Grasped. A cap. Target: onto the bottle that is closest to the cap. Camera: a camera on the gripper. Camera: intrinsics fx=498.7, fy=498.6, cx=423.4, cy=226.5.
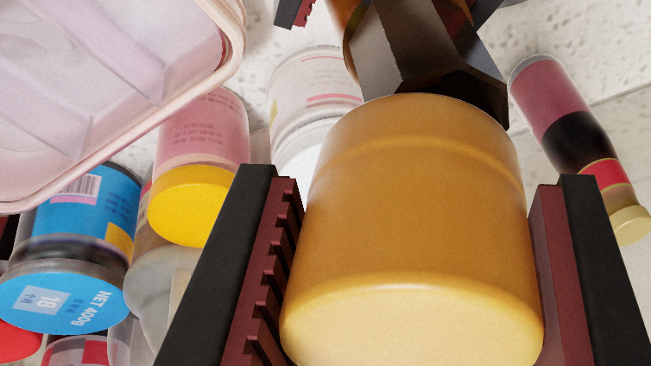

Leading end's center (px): [418, 173]
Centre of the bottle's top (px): [443, 128]
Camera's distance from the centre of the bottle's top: 9.9 cm
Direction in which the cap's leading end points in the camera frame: [0.02, -0.78, 0.62]
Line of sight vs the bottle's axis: 43°
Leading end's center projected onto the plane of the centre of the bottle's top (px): [400, 117]
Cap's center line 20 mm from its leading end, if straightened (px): [451, 270]

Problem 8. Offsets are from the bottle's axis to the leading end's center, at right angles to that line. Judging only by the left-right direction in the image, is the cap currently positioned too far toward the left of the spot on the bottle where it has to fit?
Yes

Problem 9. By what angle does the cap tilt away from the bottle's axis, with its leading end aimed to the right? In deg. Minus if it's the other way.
15

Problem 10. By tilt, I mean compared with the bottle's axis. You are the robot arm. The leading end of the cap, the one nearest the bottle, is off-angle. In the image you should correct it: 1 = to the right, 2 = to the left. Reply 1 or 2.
2

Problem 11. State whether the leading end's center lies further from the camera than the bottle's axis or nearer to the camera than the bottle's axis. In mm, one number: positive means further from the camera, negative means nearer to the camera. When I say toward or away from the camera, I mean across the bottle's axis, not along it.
-6.5

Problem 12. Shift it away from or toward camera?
Away
